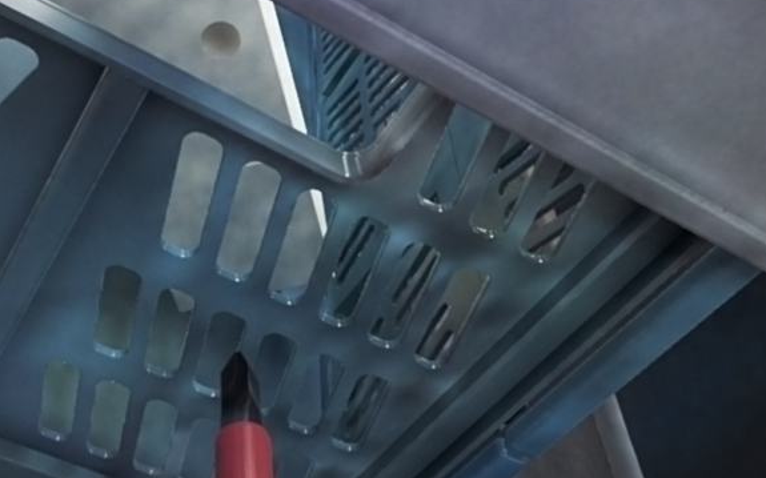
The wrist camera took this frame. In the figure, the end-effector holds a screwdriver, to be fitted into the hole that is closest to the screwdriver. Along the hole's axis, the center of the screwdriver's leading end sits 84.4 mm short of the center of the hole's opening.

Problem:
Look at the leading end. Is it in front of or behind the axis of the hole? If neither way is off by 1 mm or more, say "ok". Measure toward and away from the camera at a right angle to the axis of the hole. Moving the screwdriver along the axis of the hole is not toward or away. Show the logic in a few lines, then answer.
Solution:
Leading end at x=238, y=353, hole at x=220, y=40
Gap along the axis ≈ 84.4 mm
Pushed straight in, it lands at x=220, y=50
Its miss has a component of 10.0 px away from the viewer
Scale that way ≈ 4.54 px/mm
Offset = 10.0 / 4.54 = 2.2 mm
Answer: Behind
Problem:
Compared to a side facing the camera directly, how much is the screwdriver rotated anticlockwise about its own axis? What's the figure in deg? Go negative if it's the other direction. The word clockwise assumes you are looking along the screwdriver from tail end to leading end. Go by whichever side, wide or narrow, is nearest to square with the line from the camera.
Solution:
+21
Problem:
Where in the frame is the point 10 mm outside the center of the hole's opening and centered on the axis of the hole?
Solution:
x=222, y=67
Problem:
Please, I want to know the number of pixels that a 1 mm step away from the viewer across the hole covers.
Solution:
4.6
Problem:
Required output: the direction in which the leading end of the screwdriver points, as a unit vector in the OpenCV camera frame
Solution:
[-0.06, -0.72, 0.69]
